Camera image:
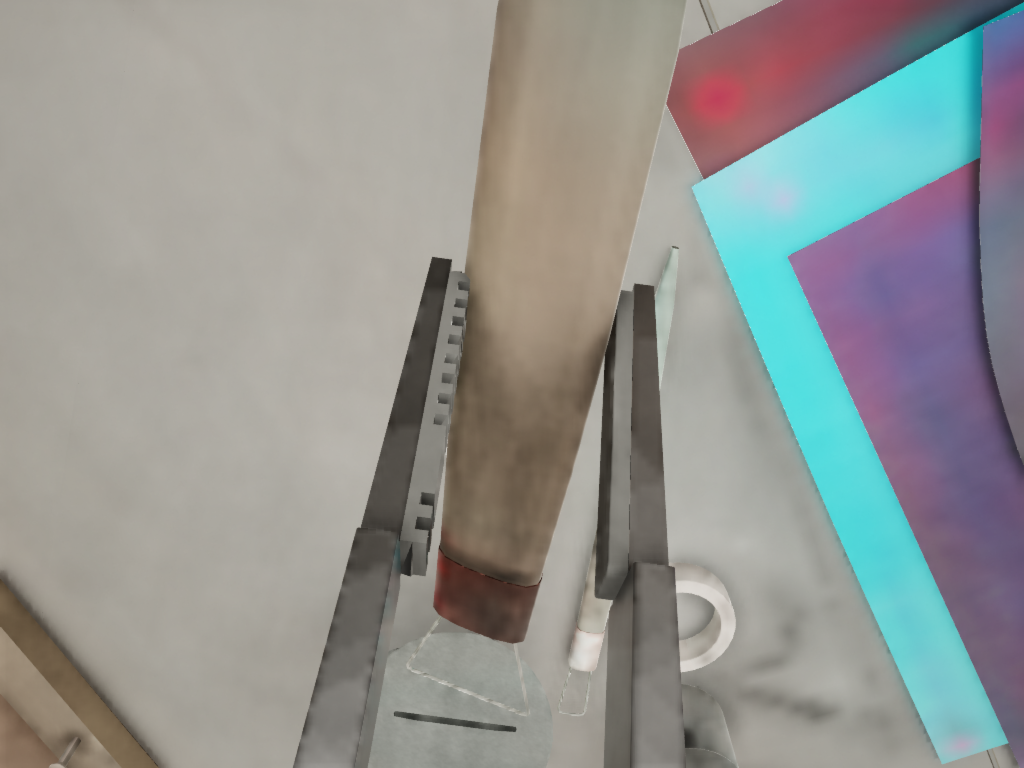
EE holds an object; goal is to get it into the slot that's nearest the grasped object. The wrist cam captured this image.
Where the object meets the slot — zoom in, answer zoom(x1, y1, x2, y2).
zoom(240, 288, 720, 768)
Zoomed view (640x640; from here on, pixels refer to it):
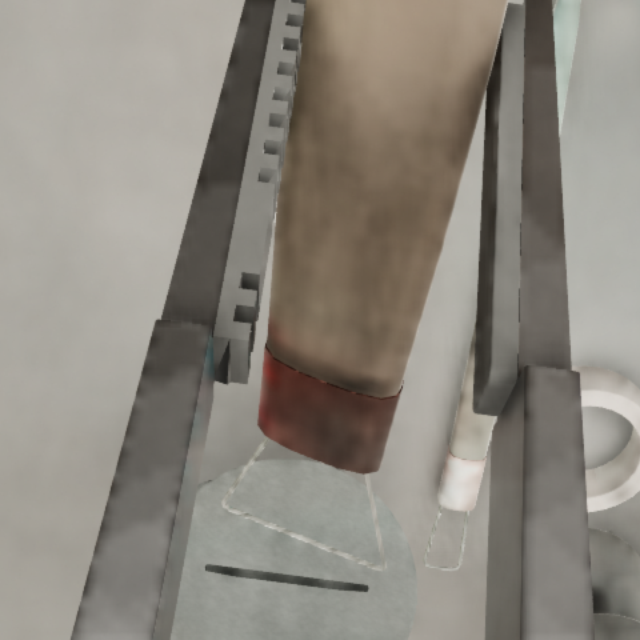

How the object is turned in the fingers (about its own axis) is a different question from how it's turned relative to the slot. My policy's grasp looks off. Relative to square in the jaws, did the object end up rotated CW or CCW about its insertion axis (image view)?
CW

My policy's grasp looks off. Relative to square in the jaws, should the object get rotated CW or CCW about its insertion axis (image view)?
CCW

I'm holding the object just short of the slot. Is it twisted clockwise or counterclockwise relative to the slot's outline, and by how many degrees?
Clockwise, 15 degrees.

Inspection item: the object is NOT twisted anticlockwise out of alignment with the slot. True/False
True

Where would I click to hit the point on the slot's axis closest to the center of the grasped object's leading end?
(297, 520)

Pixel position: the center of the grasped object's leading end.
(302, 539)

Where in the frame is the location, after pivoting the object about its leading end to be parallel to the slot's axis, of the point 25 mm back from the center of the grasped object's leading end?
(311, 490)

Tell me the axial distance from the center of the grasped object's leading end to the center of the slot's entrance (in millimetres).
34.0

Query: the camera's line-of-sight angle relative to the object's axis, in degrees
24

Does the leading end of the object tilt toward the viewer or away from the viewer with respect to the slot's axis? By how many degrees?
1° away

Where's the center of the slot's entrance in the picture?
(286, 578)

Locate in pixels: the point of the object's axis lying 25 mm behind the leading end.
(311, 491)

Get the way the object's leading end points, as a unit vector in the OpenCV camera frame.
[-0.12, 0.68, 0.72]

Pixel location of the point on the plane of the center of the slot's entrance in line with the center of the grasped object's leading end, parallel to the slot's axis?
(291, 596)

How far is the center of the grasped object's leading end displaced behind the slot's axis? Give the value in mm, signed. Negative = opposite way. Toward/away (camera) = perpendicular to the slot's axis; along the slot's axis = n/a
-4.3

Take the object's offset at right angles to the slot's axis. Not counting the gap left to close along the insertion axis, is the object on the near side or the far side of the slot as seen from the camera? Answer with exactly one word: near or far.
near
